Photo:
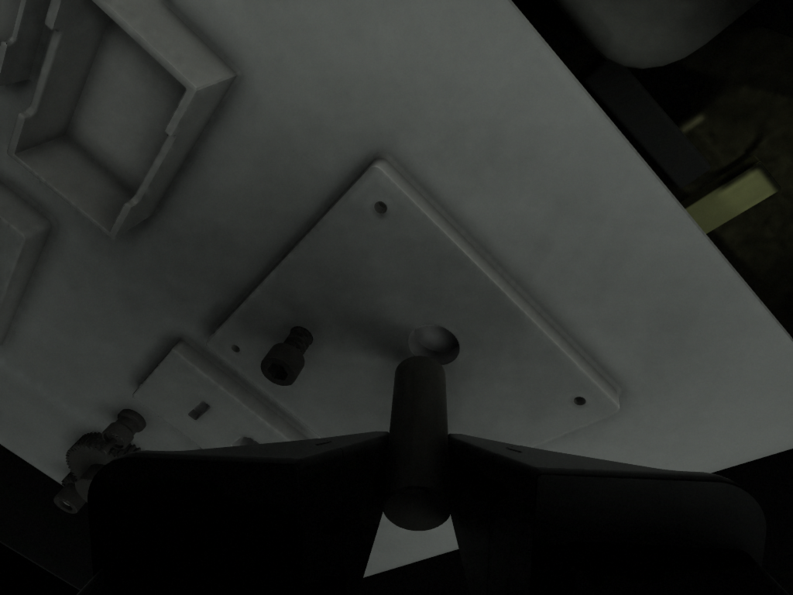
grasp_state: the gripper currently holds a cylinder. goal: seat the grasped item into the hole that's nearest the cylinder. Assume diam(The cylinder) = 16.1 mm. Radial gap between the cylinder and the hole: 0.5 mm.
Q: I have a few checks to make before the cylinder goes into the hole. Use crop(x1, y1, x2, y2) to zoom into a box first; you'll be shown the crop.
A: crop(270, 280, 540, 550)
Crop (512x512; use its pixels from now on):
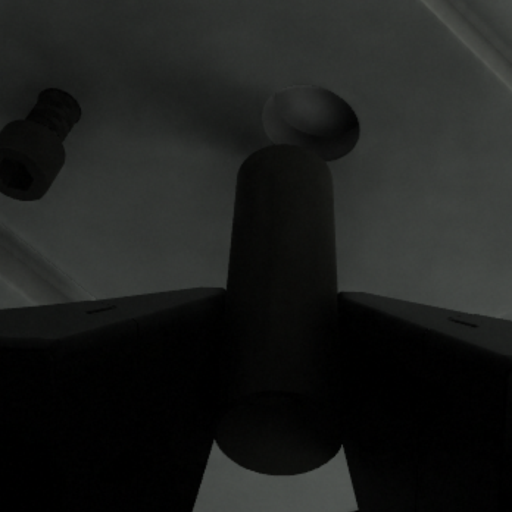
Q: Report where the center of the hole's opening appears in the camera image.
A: (310,125)
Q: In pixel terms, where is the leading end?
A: (284,180)
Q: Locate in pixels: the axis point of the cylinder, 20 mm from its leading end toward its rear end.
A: (282,266)
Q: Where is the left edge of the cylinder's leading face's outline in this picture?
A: (238,170)
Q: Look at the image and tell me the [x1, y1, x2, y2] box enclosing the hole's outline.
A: [263, 85, 358, 162]
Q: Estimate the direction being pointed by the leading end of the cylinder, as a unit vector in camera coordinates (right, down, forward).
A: [0.06, -0.51, 0.86]
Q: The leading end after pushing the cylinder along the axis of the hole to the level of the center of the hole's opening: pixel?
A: (300,134)
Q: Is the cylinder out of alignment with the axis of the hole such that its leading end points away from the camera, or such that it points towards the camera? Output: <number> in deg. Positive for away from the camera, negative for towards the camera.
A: 7
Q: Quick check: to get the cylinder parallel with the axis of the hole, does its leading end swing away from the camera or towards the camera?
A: Towards
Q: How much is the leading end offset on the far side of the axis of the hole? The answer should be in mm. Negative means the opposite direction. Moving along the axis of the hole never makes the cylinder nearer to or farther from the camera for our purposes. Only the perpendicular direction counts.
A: 2.9
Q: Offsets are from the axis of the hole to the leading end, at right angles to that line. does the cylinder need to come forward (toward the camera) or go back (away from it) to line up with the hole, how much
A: forward, 2.9 mm
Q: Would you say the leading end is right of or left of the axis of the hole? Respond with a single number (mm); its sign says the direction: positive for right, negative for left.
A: -1.2
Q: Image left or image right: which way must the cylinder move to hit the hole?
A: Image right
